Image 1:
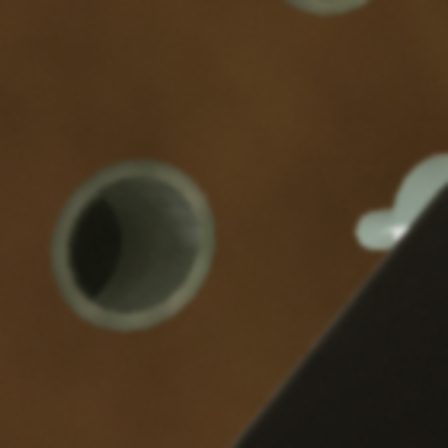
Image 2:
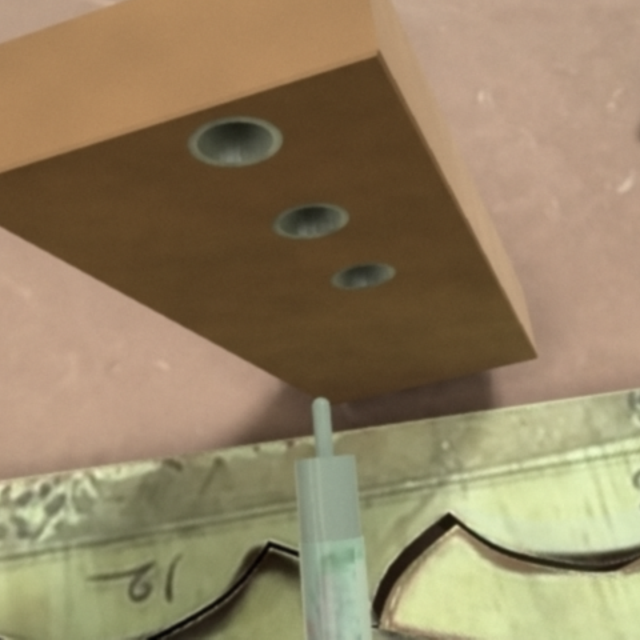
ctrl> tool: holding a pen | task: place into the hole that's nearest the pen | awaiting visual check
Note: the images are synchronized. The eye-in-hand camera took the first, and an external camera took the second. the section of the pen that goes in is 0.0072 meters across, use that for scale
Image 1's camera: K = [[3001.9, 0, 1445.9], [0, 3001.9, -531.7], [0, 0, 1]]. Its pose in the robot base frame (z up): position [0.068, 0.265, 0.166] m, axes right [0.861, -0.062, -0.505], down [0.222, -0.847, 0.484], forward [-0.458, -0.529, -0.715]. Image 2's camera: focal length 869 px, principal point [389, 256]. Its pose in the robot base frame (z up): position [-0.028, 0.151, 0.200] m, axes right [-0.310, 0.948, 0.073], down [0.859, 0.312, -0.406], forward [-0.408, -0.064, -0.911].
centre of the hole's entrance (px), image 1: [134, 244]
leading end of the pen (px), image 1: [364, 232]
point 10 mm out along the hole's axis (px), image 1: [211, 240]
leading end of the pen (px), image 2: [320, 397]
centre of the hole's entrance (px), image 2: [310, 221]
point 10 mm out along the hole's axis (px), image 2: [320, 292]
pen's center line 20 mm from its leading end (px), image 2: [333, 571]
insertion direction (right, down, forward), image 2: [-0.16, -0.91, 0.39]
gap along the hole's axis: 23 mm
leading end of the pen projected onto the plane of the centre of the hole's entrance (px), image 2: [298, 230]
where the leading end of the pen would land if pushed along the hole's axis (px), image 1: [178, 240]
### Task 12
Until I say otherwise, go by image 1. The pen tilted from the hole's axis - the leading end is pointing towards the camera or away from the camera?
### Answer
towards
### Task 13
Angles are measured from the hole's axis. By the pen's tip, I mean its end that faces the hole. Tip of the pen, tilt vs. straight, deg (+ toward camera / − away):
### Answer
9°
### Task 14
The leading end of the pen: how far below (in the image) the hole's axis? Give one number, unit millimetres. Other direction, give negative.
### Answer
0
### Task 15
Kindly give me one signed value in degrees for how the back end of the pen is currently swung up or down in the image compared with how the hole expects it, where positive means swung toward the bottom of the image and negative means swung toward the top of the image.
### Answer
-3°
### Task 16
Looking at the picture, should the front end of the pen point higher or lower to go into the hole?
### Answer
higher
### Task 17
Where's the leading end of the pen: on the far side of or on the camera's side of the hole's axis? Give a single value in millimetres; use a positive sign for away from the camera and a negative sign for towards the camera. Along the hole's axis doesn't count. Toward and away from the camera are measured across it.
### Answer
+3
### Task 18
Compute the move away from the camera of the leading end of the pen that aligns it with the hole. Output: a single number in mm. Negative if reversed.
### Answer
-3
